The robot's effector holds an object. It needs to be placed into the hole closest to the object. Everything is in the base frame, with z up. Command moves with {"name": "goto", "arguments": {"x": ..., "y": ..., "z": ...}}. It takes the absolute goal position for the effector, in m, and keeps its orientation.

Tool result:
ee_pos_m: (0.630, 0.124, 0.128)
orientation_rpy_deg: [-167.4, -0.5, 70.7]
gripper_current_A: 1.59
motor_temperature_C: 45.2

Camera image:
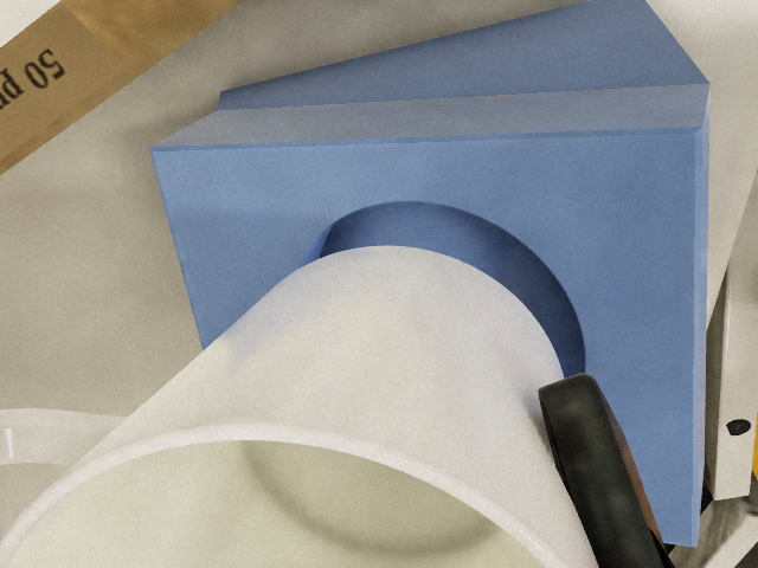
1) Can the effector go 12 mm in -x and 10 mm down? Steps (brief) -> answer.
Now at (0.630, 0.124, 0.128)
Move by (-0.012, 0.000, -0.010)
x: 0.630 - 0.012 = 0.618
y: 0.124 + 0.000 = 0.124
z: 0.128 - 0.010 = 0.118
Answer: {"name": "goto", "arguments": {"x": 0.618, "y": 0.124, "z": 0.118}}
